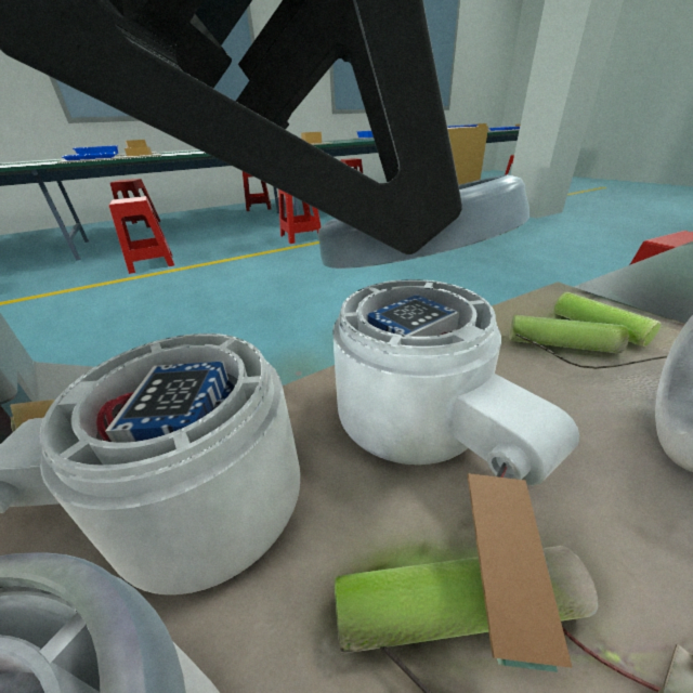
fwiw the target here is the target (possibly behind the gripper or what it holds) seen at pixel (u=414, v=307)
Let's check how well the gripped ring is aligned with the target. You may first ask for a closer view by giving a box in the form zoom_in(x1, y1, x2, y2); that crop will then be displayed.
zoom_in(290, 30, 660, 400)
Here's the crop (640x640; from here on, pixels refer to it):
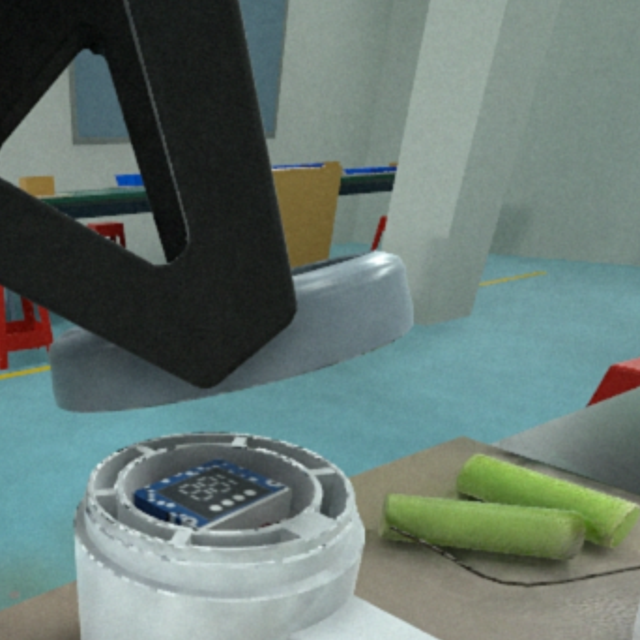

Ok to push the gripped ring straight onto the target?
No. Tilt the gripped ring's rear end 13.0 deg to the right and 7.5 deg nearer to the camera, pivoting on its lower end. Then slide it straight on.

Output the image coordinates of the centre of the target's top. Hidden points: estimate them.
[215, 479]

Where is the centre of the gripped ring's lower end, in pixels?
[220, 362]

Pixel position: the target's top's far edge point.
[218, 430]

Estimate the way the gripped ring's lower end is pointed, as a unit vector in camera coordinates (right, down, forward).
[0.24, 0.89, 0.38]

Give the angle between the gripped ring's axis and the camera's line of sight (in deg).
82.3 deg

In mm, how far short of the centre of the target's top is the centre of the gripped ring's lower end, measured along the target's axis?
23.1 mm

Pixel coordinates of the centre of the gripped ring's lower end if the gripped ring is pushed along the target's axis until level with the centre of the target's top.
[212, 480]

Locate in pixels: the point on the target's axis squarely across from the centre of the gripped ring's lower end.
[224, 361]

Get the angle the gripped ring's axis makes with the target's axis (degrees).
15.0 deg
